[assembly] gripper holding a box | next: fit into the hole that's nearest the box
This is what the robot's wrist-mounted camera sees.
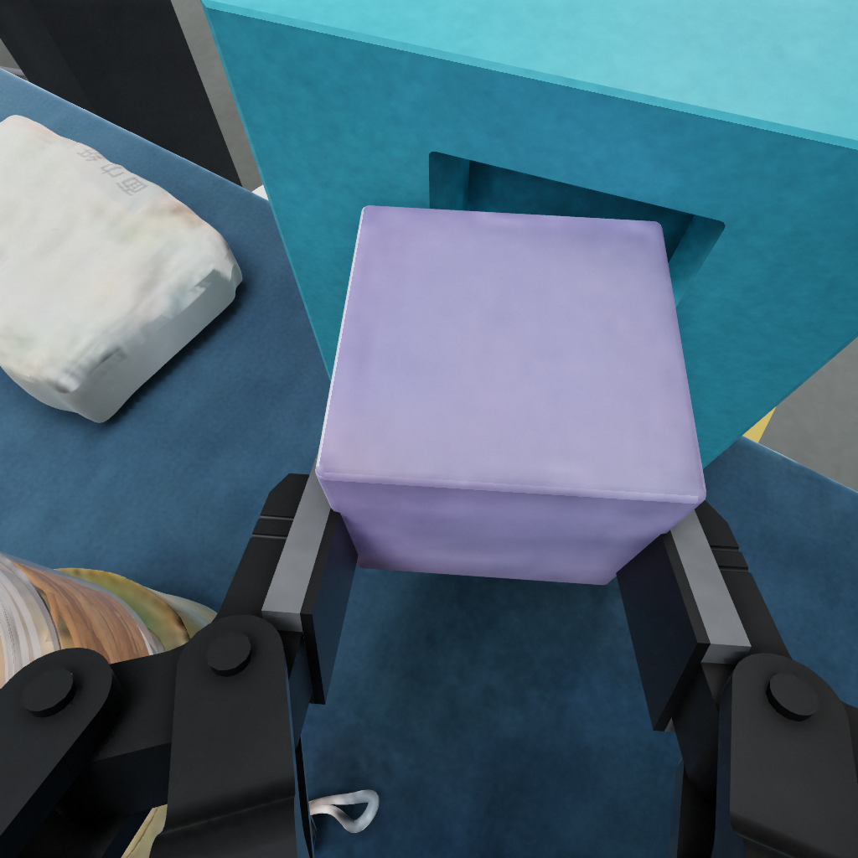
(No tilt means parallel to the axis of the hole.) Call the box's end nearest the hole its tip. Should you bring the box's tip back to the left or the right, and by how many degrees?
The right, 15°

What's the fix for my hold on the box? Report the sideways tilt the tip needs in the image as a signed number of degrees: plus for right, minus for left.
15°

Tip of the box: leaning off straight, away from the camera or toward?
Away

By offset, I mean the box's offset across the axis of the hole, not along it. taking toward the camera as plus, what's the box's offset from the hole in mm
-1 mm

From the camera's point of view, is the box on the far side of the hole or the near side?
The far side

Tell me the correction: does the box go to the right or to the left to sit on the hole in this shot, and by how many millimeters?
To the right, 8 millimeters
